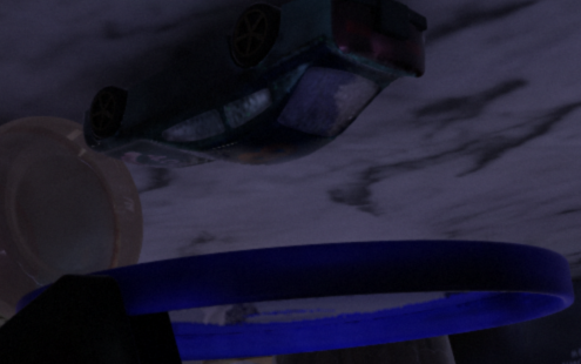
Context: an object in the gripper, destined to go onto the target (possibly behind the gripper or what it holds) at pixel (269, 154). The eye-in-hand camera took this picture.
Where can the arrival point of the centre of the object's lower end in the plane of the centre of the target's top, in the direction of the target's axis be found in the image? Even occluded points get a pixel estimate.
(273, 151)

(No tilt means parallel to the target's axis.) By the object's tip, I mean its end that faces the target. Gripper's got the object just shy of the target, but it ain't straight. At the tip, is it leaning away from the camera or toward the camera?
Toward

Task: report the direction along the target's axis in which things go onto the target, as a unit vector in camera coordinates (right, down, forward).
[-0.06, -0.95, 0.32]

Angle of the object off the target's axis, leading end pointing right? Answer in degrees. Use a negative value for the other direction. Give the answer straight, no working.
0

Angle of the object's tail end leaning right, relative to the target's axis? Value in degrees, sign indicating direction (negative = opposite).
0

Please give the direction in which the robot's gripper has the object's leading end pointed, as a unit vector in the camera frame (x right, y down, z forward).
[-0.07, -0.96, 0.29]

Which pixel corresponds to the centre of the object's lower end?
(286, 288)

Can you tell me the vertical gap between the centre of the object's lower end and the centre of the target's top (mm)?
23.9

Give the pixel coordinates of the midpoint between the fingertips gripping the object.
(73, 304)
